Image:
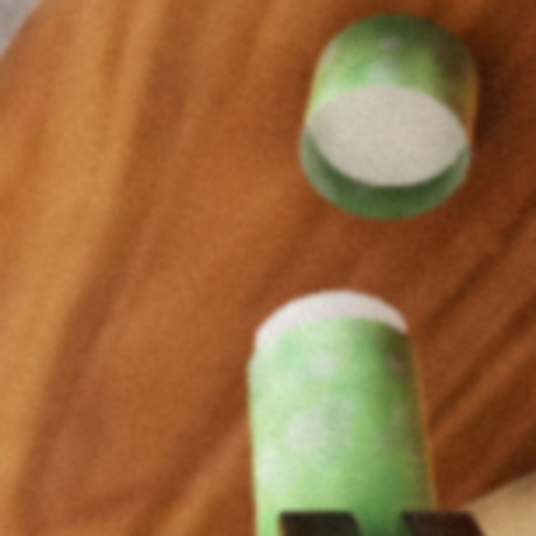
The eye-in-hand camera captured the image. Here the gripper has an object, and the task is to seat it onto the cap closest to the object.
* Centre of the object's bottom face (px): (329, 330)
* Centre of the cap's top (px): (388, 127)
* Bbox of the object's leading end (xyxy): [254, 285, 404, 372]
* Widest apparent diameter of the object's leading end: 151 px
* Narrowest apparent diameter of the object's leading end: 86 px
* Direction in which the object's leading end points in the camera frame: [-0.01, -0.86, 0.51]
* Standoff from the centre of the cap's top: 20.1 mm
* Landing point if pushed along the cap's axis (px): (350, 209)
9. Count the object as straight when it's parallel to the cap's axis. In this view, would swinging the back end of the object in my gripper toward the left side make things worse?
No
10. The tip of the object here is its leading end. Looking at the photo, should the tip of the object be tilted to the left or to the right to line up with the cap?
To the right.
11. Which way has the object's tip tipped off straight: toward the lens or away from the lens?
Toward the lens, by 9.8°.
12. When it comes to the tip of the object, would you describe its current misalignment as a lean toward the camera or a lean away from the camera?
Toward
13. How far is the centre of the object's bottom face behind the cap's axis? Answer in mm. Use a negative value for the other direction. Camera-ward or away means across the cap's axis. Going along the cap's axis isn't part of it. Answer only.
12.3
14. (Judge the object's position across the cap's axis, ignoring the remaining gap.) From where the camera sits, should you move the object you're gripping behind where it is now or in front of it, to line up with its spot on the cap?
In front
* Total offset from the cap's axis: 12.6 mm
